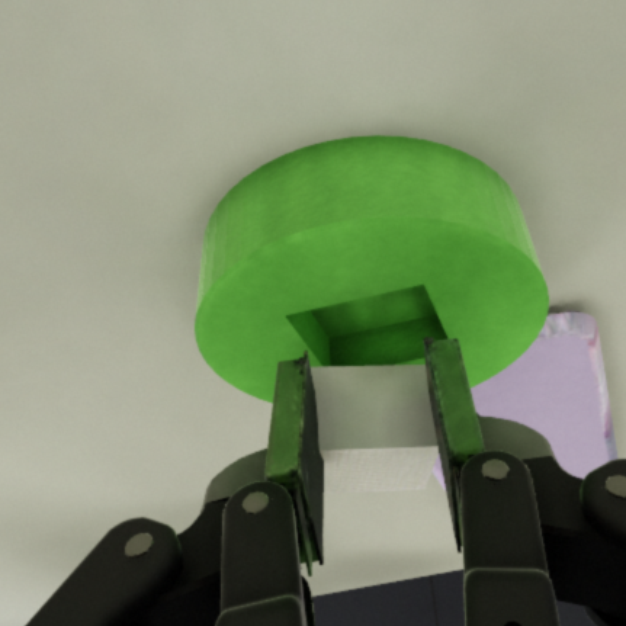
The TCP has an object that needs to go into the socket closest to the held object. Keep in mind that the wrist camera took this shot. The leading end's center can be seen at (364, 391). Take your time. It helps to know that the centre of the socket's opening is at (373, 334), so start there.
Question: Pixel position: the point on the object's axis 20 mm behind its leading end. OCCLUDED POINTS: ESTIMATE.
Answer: (371, 470)
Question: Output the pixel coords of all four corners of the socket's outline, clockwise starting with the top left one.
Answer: (285, 315), (428, 283), (453, 351), (326, 378)
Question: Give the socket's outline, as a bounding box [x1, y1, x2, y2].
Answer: [285, 283, 453, 378]
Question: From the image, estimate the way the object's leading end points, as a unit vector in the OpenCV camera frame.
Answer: [-0.07, -0.72, 0.68]
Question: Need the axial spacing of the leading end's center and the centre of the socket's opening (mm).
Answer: 8.0 mm
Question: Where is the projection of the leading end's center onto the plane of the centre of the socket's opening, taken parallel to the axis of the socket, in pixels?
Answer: (361, 363)
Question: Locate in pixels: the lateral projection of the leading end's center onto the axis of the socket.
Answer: (376, 363)
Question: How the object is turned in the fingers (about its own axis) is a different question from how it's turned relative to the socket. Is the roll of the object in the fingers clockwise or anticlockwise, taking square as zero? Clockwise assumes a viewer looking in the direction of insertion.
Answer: clockwise
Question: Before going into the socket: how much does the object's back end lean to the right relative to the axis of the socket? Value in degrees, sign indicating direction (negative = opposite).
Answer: -0.1
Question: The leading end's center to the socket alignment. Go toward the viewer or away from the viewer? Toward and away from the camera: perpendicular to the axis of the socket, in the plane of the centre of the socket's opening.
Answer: toward
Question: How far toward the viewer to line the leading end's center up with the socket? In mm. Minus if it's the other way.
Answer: 14.0
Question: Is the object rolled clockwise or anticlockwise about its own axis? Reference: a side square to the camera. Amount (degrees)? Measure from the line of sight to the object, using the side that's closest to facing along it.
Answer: clockwise, 9.1°
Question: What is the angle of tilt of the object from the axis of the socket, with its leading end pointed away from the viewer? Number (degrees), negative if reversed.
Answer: -1.3
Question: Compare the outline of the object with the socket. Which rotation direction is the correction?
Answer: Counterclockwise
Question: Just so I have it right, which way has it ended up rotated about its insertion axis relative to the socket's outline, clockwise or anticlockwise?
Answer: Clockwise
